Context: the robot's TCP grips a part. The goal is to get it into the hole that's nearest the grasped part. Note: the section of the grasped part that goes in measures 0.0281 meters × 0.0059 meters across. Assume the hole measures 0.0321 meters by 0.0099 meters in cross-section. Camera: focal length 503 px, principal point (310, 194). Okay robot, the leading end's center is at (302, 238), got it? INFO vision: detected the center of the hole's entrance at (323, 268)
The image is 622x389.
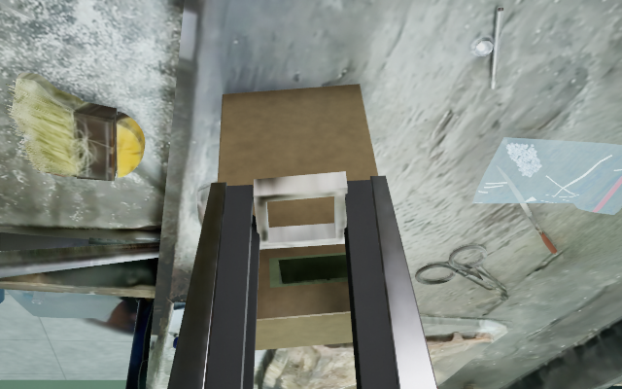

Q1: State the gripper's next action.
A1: Move the part 6.7 mm right. Then slide it straight in.
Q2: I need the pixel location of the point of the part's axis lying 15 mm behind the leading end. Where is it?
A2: (298, 211)
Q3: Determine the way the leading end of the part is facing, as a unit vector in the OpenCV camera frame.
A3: [0.05, 0.62, 0.78]
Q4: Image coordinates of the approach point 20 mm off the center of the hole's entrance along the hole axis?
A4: (322, 237)
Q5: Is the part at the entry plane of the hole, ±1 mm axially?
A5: No
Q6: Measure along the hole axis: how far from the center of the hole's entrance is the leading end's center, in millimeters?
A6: 20.9 mm
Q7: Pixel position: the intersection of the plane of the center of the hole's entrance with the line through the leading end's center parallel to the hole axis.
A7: (305, 270)
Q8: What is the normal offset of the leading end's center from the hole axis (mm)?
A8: 6.7 mm
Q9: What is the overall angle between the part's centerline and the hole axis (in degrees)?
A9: 1 degree
